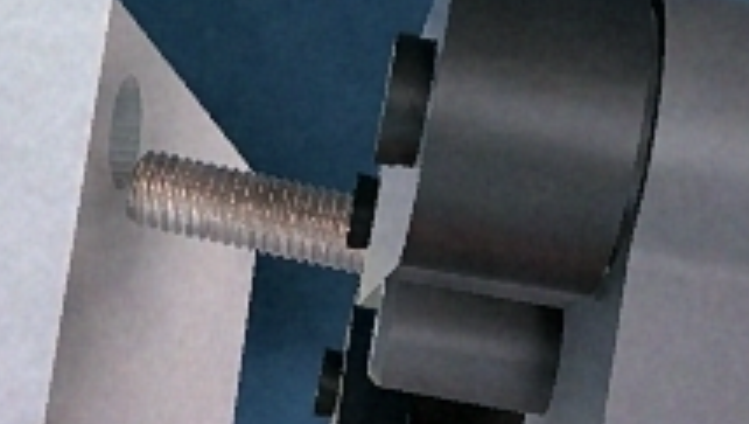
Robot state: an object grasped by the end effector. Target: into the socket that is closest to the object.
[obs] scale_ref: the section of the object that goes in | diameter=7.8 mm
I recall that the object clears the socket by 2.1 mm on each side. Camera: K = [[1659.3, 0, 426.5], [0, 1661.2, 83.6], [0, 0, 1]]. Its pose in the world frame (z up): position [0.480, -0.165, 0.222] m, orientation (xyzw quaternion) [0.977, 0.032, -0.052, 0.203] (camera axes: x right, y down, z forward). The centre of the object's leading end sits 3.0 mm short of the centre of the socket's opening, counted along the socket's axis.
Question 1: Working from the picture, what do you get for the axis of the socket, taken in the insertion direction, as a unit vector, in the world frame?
[-1.00, 0.00, 0.00]
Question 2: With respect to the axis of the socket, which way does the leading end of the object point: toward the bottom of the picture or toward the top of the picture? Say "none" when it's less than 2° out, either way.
Up
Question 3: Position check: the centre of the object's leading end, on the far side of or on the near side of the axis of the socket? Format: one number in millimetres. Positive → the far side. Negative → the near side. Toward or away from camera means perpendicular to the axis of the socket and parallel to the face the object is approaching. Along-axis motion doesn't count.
-5.6
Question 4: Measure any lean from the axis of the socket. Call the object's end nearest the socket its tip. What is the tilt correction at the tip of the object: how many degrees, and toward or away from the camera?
4° away from the camera
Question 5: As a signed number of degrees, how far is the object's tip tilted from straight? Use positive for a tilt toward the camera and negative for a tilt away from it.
+4°
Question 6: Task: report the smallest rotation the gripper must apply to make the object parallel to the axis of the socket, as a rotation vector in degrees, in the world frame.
[0, 0, 8]
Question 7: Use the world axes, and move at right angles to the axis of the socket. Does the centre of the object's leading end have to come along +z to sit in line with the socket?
No
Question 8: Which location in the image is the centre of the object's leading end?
(135, 185)
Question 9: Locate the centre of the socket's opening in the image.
(126, 132)
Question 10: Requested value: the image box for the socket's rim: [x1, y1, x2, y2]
[109, 74, 141, 190]
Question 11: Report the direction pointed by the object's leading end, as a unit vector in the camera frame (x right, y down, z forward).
[-0.98, -0.21, 0.02]
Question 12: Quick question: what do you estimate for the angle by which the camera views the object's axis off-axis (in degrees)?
80
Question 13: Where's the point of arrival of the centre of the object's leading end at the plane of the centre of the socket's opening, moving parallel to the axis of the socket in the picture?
(106, 182)
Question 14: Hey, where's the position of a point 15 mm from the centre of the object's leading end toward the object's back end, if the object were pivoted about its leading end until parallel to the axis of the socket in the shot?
(283, 199)
